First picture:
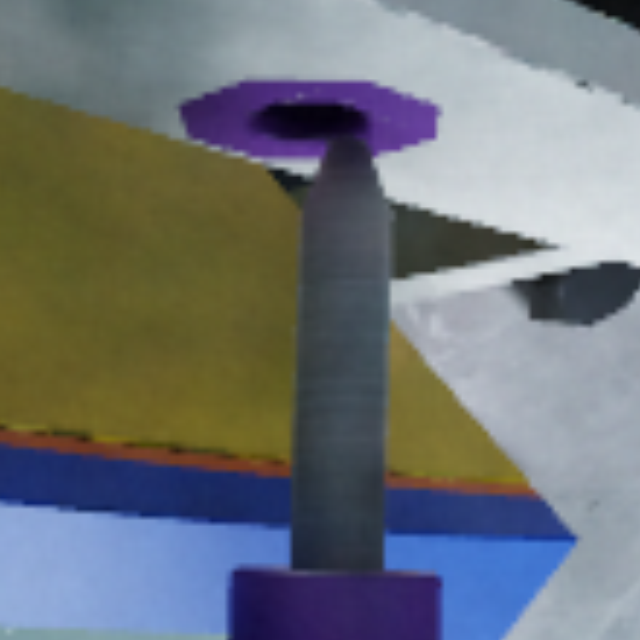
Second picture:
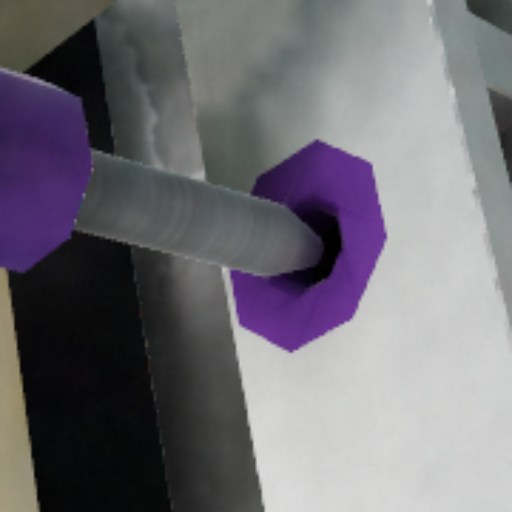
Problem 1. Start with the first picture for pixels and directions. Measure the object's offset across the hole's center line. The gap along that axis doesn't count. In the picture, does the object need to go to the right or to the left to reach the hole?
It needs to go to the left.

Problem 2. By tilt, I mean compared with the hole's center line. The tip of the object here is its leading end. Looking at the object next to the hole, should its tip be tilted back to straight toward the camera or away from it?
Its tip should be tilted back away from the camera.
